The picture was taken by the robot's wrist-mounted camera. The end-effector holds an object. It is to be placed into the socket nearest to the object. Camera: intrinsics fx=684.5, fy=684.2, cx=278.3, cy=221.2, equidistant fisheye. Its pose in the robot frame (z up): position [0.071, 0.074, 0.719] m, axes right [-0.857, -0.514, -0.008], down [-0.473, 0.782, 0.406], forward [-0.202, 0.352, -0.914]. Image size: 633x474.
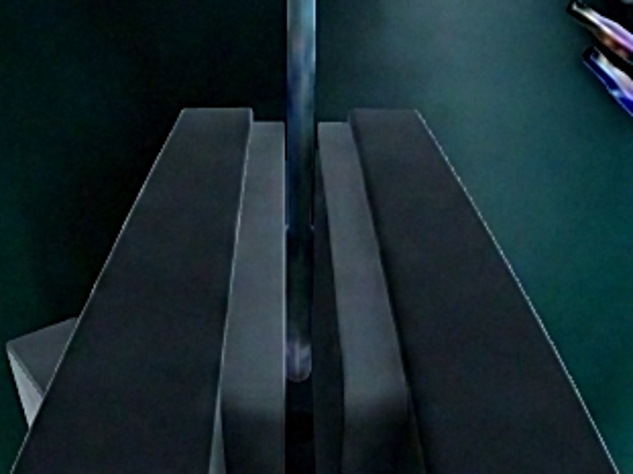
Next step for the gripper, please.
Swing the object's rear end 14 deg to the far side, pivoting on its leading end. Move the object 7 mm to the near side. Then slide it straight in.
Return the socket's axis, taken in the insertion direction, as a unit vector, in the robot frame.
[-0.54, 0.84, 0.00]
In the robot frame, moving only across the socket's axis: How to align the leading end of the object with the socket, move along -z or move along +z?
+z
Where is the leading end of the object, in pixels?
(297, 373)
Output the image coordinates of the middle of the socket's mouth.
(298, 426)
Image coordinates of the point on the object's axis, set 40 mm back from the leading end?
(301, 52)
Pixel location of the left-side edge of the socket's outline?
(273, 427)
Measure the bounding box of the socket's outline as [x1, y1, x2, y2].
[274, 411, 322, 442]
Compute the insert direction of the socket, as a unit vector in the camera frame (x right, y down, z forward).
[0.03, 0.91, 0.41]
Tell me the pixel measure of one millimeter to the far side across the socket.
5.9
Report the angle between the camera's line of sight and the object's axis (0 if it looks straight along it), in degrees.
39 deg
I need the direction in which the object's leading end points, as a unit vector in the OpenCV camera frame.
[0.01, 0.79, 0.61]
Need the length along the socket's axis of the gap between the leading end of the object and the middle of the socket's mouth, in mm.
2 mm
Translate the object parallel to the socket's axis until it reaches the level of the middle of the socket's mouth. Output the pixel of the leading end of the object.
(297, 386)
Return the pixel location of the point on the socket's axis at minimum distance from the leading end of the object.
(298, 413)
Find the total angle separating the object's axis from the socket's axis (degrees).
14 deg
